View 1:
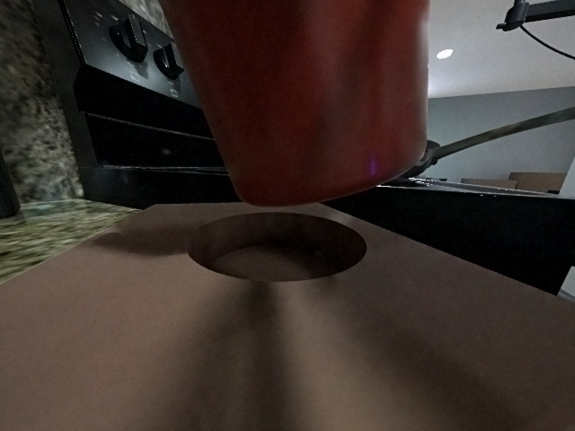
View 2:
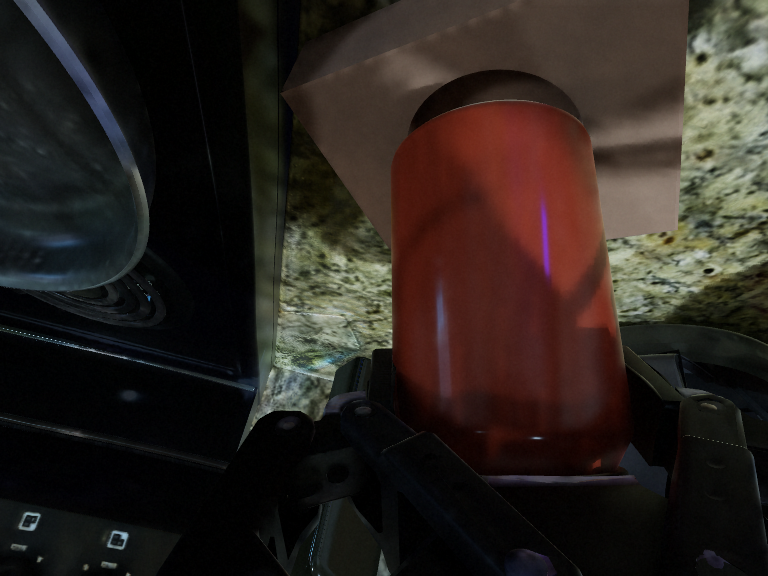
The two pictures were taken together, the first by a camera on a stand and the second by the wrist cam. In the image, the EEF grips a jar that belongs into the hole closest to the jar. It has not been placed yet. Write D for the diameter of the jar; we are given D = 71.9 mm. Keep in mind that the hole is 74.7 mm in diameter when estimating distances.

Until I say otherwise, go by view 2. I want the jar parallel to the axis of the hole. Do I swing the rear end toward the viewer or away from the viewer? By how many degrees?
toward, 18 deg
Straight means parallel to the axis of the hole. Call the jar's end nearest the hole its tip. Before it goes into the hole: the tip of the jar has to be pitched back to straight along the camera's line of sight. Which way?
Away from the lens
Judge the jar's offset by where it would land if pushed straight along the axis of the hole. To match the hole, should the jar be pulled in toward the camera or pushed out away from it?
Pushed out
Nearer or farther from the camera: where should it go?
farther
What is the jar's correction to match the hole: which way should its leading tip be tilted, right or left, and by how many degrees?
Right, 8 degrees
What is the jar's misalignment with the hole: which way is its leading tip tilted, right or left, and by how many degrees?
Left, 8 degrees
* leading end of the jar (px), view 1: (320, 176)
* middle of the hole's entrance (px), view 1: (278, 231)
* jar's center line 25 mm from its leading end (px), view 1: (307, 112)
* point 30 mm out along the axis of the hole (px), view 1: (280, 163)
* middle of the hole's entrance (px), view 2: (491, 150)
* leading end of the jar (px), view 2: (485, 158)
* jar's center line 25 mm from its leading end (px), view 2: (490, 219)
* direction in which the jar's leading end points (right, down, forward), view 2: [0.00, -0.96, 0.28]
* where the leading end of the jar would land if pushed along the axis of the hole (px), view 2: (489, 115)
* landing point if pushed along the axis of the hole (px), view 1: (316, 231)
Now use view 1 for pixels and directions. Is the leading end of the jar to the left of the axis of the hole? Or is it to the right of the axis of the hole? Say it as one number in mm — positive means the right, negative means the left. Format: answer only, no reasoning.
+17
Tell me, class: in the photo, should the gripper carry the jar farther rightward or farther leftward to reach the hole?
It should carry it farther leftward.
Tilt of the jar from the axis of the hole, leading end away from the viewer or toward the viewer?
away
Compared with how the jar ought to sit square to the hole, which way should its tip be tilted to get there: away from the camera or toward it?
Toward it
